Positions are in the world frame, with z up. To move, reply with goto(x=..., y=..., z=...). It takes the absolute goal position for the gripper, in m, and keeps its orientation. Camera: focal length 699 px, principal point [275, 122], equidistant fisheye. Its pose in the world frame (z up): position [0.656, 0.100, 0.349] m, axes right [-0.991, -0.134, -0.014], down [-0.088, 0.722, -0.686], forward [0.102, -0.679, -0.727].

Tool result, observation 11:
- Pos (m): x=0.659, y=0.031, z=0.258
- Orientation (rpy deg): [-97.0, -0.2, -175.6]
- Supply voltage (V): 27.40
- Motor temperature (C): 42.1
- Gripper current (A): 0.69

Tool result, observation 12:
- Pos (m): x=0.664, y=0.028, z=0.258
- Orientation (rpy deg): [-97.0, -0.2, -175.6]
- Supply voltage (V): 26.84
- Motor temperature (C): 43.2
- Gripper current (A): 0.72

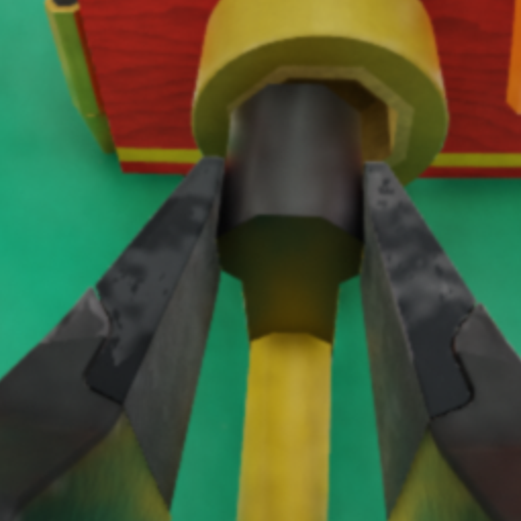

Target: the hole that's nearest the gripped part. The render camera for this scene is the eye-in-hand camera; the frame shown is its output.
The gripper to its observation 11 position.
goto(x=0.659, y=0.031, z=0.258)

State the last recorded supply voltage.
26.84 V

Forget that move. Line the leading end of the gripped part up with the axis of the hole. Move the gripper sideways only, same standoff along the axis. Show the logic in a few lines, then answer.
Now at x=0.664, y=0.028, z=0.258
Move by x=-0.004, y=0.000, z=-0.004
x: 0.664 - 0.004 = 0.660
y: 0.028 + 0.000 = 0.028
z: 0.258 - 0.004 = 0.254
Answer: goto(x=0.660, y=0.028, z=0.254)
